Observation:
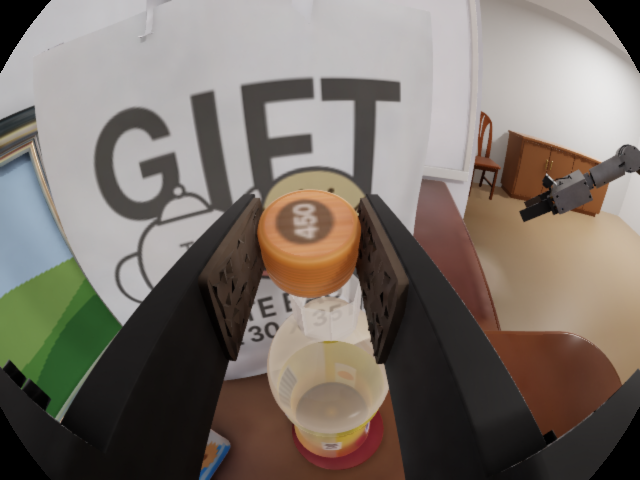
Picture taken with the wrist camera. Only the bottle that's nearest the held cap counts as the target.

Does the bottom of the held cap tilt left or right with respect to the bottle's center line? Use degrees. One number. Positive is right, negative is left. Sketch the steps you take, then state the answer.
Bottom at (310, 257)
10 mm back along its center line: (309, 239)
If it were straight, that would be at (308, 232)
The difference has a component of 1.1 px right
At about 3.11 px/mm, that's 1.1 / 3.11 = 0.4 mm
Its top leans asin(0.4 / 10) = 2° that way, so its bottom points left
=> -2

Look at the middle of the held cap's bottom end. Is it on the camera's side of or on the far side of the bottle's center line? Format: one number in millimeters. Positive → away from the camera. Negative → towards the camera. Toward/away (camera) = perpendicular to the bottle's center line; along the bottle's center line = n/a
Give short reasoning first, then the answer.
Bottom at (310, 257), bottle at (325, 287)
Gap along the axis ≈ 10.2 mm
Pushed straight on, it lands at (312, 279)
Its miss has a component of 9.3 px away from the camera
Scale that way ≈ 1.85 px/mm
Offset = 9.3 / 1.85 = 5.0 mm
=> 5.0

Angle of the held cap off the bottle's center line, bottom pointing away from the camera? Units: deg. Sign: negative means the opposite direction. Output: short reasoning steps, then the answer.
Bottom at (310, 257)
10 mm back along its center line: (309, 239)
If it were straight, that would be at (308, 232)
The difference has a component of 5.2 px towards the camera
At about 1.64 px/mm, that's 5.2 / 1.64 = 3.2 mm
Its top leans asin(3.2 / 10) = 19° that way, so its bottom points away from the camera
=> 19

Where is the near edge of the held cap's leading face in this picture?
(312, 298)

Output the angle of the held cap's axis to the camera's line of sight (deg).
35

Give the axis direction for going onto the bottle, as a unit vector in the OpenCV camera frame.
[0.05, 0.84, 0.54]

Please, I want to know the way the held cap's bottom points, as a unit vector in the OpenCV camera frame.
[0.00, 0.63, 0.78]

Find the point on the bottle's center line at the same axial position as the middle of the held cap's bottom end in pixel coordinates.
(324, 265)
